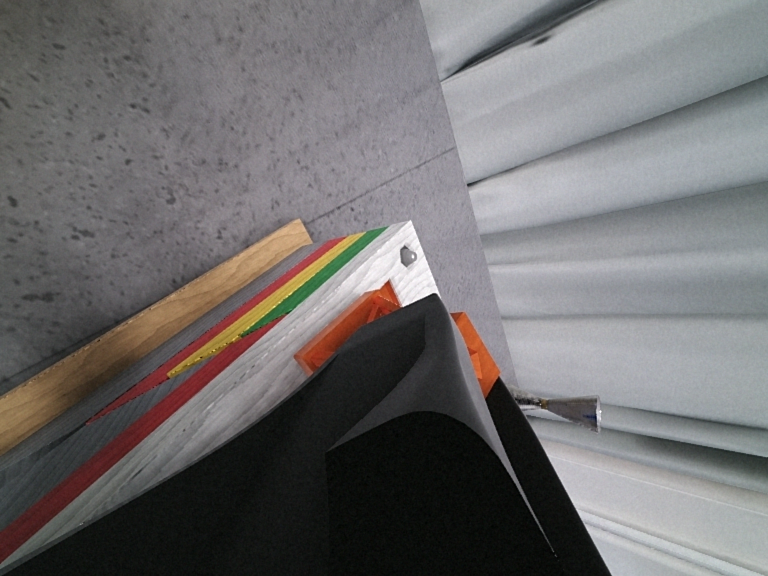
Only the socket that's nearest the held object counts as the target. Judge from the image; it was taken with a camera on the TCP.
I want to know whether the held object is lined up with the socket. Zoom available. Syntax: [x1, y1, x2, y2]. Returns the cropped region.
[130, 166, 540, 576]
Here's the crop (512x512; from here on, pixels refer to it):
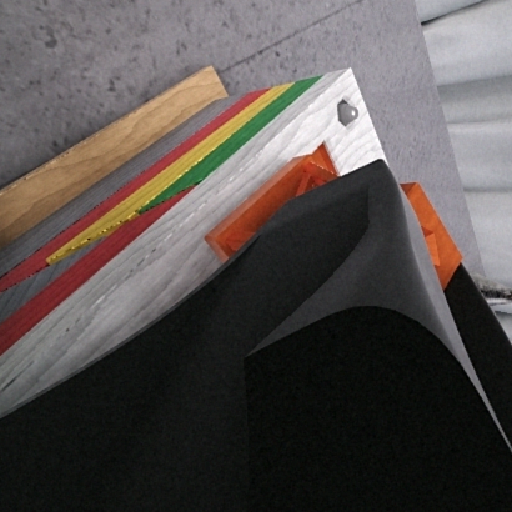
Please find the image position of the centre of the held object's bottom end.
(286, 241)
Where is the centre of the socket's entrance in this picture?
(321, 210)
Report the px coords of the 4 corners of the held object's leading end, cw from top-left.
(201, 237), (293, 156), (353, 244), (279, 334)
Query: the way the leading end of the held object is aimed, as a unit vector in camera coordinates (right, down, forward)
[-0.57, 0.13, 0.81]
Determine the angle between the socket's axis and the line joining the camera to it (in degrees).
51
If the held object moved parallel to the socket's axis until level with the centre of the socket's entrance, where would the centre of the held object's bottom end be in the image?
(266, 238)
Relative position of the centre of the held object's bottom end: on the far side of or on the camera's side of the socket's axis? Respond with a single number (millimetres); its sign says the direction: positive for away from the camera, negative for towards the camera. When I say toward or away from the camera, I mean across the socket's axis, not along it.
-21
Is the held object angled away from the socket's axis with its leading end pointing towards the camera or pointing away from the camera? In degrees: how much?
16° away
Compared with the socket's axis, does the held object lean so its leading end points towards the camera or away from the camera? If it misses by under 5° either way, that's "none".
away
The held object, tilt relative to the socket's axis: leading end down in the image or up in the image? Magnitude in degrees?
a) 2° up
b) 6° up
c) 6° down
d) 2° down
d
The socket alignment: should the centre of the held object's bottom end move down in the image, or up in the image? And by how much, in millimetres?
9 mm up
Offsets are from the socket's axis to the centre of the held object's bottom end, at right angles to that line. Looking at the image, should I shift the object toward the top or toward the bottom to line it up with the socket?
Shift it toward the top of the image.
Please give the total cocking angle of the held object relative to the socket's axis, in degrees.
16
